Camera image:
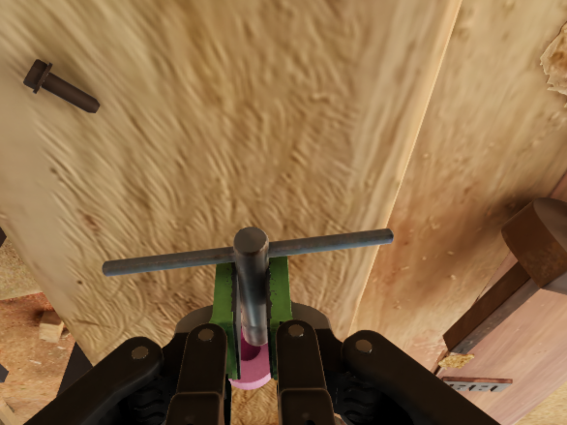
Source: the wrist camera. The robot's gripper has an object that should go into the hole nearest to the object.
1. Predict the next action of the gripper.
Swing the object's tail end 11.7° down in the image, pivoting on its leading end. Shift the object 5.7 mm left and 4.9 mm down in the image. Then push it straight in.
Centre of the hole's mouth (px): [246, 344]
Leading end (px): [257, 332]
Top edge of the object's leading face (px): [257, 318]
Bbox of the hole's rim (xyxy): [230, 327, 261, 360]
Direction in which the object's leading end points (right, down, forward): [0.05, 0.71, 0.71]

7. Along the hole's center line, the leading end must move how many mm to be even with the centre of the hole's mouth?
Unclear from nearly end-on: about 0 to 7 mm. A look from the side would help.
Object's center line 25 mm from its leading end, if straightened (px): [256, 319]
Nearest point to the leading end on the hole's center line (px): [245, 342]
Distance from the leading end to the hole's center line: 7.5 mm
